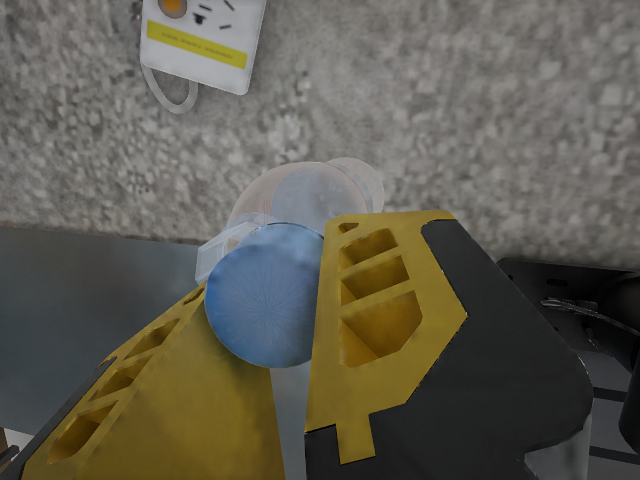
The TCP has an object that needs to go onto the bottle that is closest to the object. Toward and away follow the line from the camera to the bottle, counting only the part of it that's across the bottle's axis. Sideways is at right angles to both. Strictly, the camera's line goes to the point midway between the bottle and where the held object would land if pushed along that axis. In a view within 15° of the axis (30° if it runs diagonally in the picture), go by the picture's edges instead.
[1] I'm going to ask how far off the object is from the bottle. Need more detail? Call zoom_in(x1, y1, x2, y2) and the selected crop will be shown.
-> zoom_in(120, 80, 460, 420)
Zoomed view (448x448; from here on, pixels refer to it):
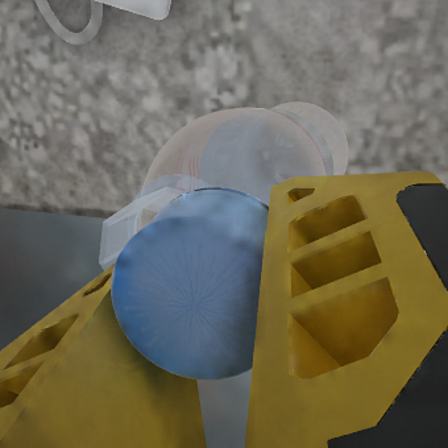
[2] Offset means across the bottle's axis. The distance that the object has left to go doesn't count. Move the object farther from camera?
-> Yes
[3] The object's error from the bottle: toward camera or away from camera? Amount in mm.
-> Toward camera, 15.3 mm.
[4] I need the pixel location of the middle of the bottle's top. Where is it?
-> [149, 257]
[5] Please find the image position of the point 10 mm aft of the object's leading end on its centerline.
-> [208, 283]
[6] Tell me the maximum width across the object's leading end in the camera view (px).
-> 156
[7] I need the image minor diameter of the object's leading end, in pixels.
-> 139
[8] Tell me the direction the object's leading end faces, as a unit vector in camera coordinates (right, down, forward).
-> [0.16, -0.29, 0.94]
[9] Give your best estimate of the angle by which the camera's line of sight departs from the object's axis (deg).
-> 28
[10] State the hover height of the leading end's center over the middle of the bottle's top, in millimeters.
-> 4.1
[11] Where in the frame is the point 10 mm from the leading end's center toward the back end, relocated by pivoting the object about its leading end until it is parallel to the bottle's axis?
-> [204, 279]
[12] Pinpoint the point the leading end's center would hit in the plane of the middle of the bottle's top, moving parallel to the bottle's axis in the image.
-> [227, 255]
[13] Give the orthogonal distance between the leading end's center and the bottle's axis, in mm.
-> 18.6
